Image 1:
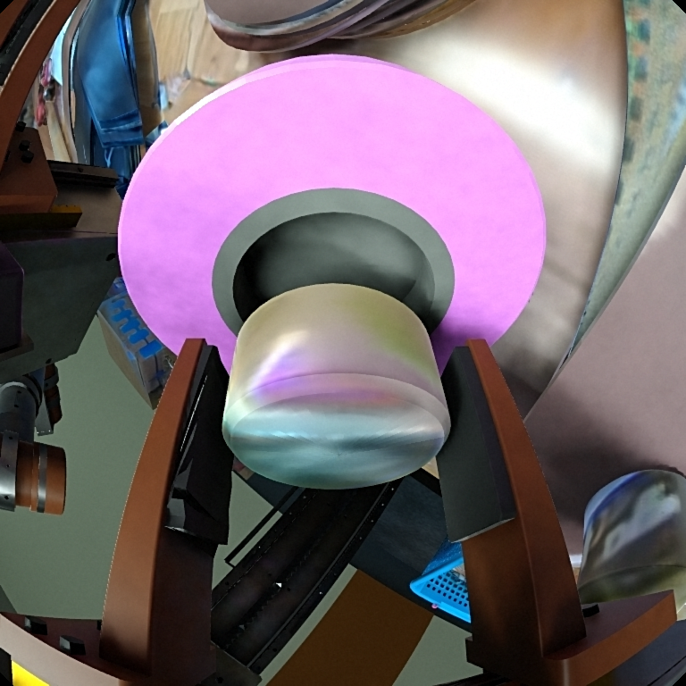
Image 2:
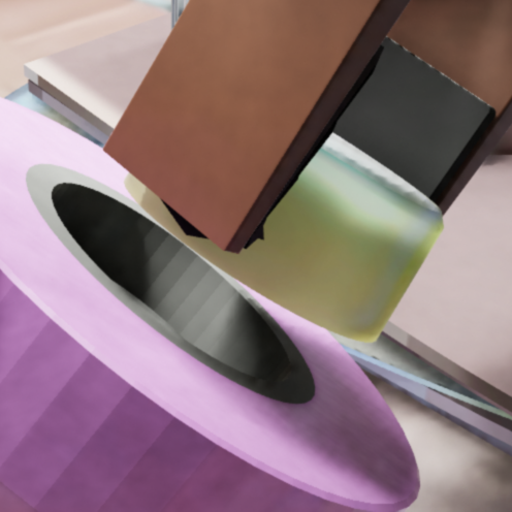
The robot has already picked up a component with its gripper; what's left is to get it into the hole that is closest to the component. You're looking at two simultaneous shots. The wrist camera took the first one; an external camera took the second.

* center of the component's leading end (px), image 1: (334, 367)
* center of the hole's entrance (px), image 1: (334, 304)
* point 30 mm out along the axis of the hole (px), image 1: (340, 421)
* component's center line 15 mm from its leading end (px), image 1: (335, 421)
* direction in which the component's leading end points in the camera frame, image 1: [-0.04, -0.72, 0.69]
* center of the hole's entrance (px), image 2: (173, 278)
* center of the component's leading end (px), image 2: (250, 256)
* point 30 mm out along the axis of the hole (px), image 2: (283, 140)
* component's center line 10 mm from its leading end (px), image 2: (283, 205)
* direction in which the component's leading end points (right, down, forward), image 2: [-0.52, 0.84, 0.15]
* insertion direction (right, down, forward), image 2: [-0.61, 0.77, 0.20]
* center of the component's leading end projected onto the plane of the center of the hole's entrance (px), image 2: (205, 313)
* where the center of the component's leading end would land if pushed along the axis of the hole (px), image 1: (332, 327)
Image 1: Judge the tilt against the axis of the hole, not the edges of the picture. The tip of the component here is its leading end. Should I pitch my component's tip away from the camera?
No.
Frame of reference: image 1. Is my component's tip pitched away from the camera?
Yes.
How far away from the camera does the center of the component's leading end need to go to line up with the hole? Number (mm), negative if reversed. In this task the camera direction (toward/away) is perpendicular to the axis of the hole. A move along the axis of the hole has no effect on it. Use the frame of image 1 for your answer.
-8.7
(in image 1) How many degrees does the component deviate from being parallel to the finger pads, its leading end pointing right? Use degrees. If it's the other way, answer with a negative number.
0
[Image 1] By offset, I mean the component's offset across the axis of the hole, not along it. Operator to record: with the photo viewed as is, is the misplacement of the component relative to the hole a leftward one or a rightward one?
Leftward
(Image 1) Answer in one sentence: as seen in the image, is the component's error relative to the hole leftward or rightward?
Its error is leftward.
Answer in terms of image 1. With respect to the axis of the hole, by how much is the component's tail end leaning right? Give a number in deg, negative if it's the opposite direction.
0
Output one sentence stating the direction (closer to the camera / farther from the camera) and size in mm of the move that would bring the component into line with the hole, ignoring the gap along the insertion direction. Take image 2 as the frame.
Move it 4.1 mm farther from the camera.
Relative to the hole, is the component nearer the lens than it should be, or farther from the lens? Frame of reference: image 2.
Nearer
